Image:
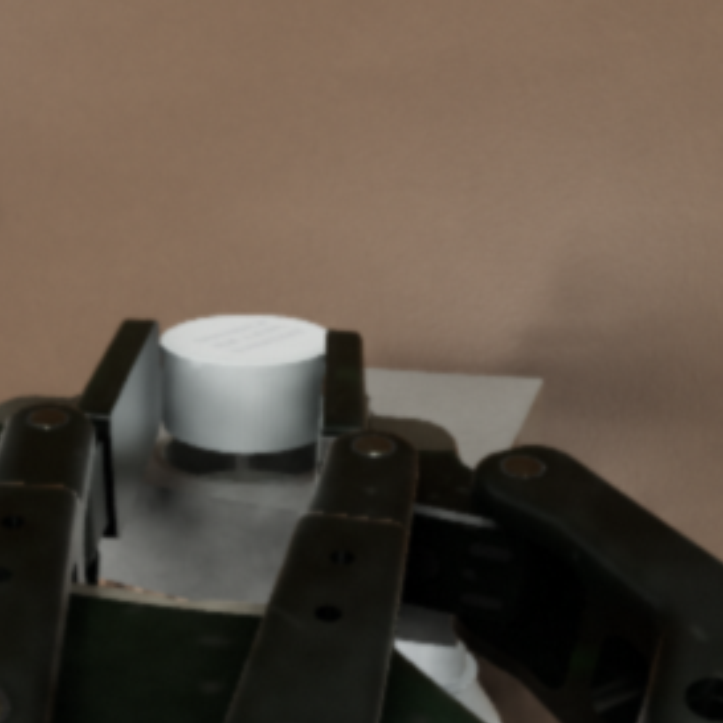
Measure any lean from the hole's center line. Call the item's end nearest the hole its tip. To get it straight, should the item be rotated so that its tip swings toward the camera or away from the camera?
Toward the camera
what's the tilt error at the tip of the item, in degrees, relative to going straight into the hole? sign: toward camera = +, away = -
-4°
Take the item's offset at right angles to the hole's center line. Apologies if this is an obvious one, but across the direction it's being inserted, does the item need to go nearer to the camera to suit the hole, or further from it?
further
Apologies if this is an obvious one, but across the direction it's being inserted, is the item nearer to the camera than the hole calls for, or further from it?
nearer
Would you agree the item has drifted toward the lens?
Yes
